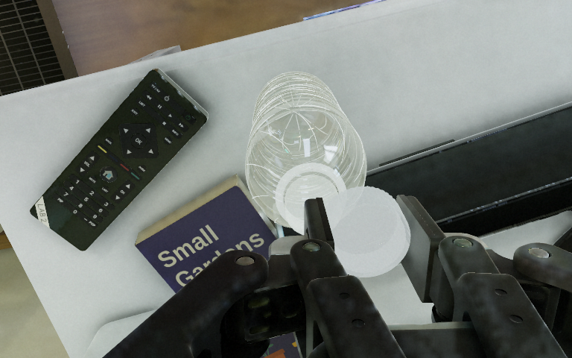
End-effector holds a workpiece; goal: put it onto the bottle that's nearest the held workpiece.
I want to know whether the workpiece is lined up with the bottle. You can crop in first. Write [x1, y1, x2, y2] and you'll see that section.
[260, 100, 470, 310]
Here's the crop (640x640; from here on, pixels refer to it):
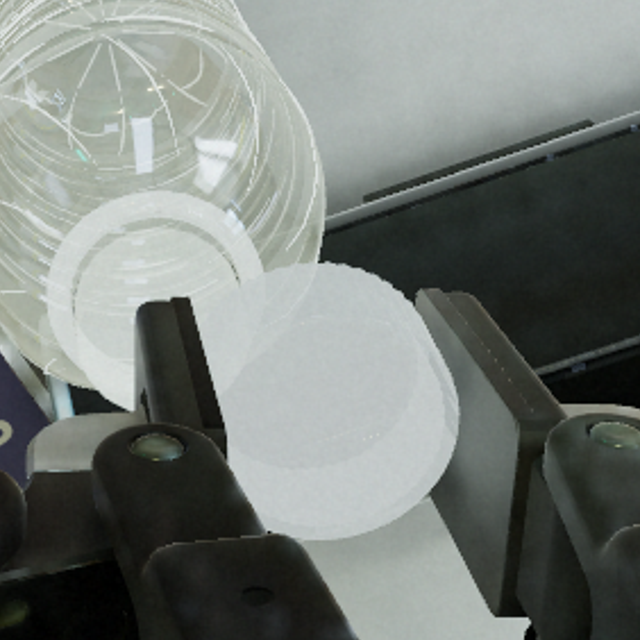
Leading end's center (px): (308, 375)
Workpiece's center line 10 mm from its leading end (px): (324, 417)
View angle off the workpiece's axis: 30°
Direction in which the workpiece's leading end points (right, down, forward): [-0.02, -0.38, 0.92]
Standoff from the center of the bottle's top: 27 mm
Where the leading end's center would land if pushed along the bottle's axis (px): (273, 285)
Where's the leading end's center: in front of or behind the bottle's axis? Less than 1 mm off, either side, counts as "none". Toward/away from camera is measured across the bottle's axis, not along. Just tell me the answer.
In front
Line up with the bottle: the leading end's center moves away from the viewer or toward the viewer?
Away
